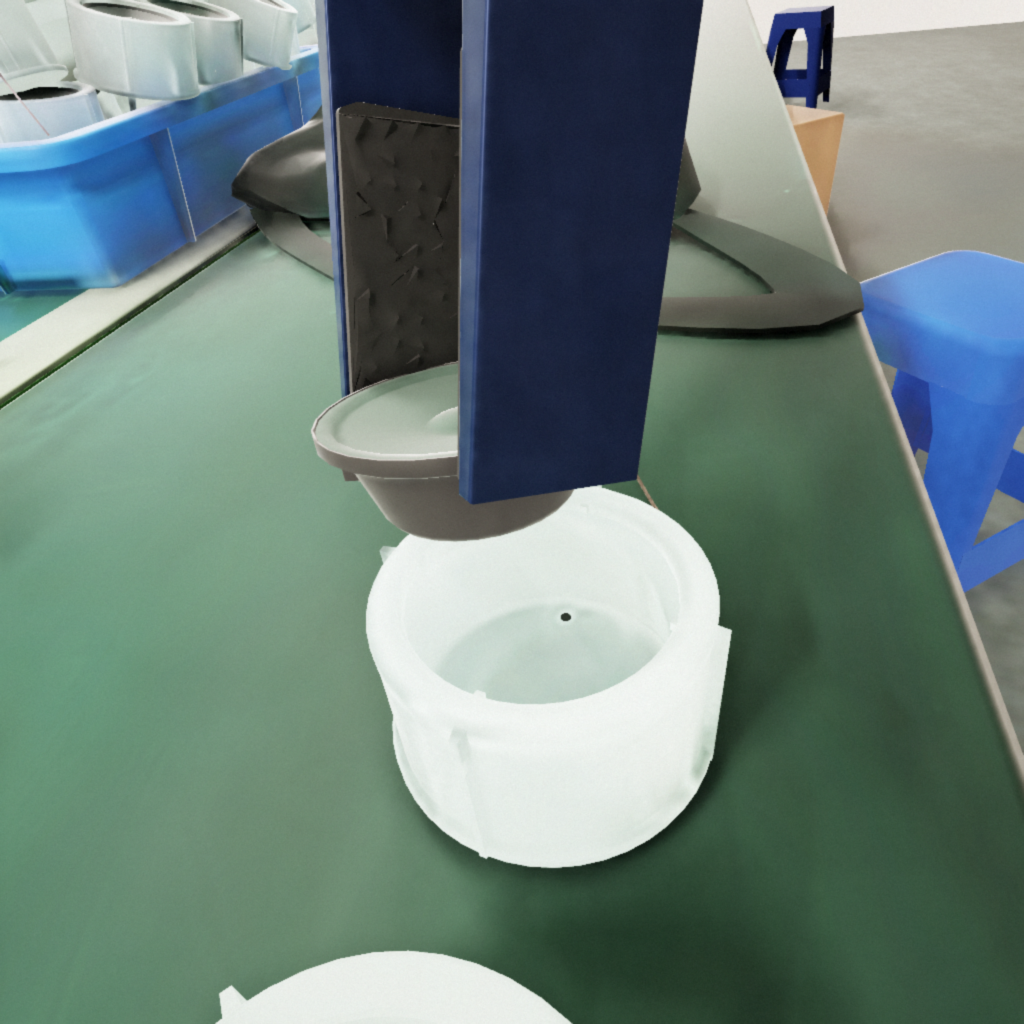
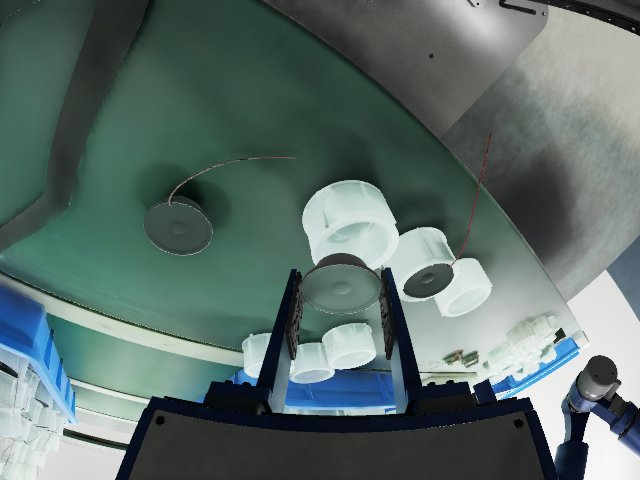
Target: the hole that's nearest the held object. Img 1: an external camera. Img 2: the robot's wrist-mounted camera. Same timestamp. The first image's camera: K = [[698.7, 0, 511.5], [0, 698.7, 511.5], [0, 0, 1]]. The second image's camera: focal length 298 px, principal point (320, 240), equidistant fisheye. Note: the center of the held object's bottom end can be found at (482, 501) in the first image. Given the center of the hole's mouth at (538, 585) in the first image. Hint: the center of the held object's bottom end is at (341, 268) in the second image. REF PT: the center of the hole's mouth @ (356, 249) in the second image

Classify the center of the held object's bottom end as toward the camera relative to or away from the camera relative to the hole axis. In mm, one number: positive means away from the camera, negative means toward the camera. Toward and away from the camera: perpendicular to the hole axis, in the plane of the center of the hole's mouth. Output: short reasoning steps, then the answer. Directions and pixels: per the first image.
The first image: leading end at (482, 501), hole at (538, 585)
The second image: leading end at (341, 268), hole at (356, 249)
Let g be the gap along the axis, d the offset away from the first image's camera, and s the offset to the right in the first image
s ≈ -8.1 mm
In the first image it looks 16.1 mm out along the axis: 0.71 g + 0.71 d + 0.03 s = 16.1
In the second image it looks 8.9 mm out along the axis: 0.76 g - 0.39 d - 0.51 s = 8.9
Solving: g = 12.0 mm, d = 11.1 mm
Answer: 11.1
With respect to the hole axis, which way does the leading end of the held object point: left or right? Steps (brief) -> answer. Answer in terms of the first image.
Leading end at (482, 501)
10 mm back along its center line: (473, 450)
If it were straight, that would be at (475, 455)
The difference has a component of 1.5 px left
At about 5.76 px/mm, that's 1.5 / 5.76 = 0.3 mm
Its rear end leans asin(0.3 / 10) = 2° that way, so its leading end points right
Answer: right
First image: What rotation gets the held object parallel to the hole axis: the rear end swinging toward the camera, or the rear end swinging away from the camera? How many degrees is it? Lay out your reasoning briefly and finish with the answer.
Leading end at (482, 501)
10 mm back along its center line: (473, 450)
If it were straight, that would be at (475, 455)
The difference has a component of 6.7 px away from the camera
At about 3.21 px/mm, that's 6.7 / 3.21 = 2.1 mm
Its rear end leans asin(2.1 / 10) = 12° that way, so its leading end points toward the camera
Answer: toward, 12°
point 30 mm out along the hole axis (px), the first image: (524, 446)
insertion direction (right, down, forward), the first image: [0.10, 0.77, 0.63]
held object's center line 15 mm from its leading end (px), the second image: (341, 286)
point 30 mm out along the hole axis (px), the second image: (367, 284)
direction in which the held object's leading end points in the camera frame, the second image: [0.05, -0.68, 0.74]
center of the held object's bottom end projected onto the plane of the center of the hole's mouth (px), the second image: (337, 255)
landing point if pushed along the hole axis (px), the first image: (490, 550)
